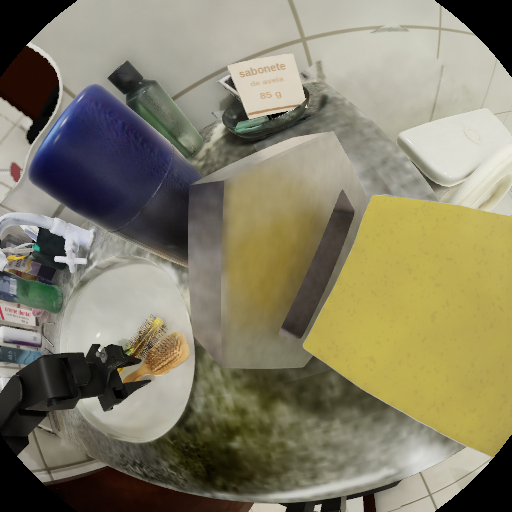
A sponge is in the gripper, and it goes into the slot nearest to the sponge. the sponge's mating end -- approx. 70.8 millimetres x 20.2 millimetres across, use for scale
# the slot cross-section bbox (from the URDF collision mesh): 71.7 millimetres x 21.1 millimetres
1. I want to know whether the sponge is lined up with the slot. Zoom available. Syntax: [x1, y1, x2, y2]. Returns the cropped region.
[202, 90, 512, 400]
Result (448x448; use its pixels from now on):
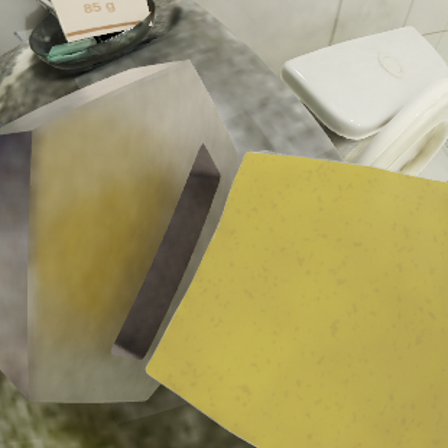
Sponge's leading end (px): (213, 266)
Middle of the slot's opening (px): (176, 253)
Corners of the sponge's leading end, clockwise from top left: (242, 147), (260, 183), (173, 376), (139, 370)
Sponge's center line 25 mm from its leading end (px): (291, 293)
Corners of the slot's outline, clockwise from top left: (201, 140), (221, 175), (143, 360), (108, 353)
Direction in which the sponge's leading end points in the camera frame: [-0.55, -0.23, 0.80]
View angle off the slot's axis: 61°
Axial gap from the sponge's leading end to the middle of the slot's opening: 0.0134 m
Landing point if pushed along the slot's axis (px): (176, 254)
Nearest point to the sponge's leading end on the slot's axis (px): (214, 264)

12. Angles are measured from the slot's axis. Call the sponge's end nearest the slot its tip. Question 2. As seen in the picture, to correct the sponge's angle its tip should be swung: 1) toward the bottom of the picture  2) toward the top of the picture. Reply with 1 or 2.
1

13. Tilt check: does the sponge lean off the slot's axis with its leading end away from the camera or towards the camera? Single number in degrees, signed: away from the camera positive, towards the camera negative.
6

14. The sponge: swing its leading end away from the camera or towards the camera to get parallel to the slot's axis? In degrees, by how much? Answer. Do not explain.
6° towards
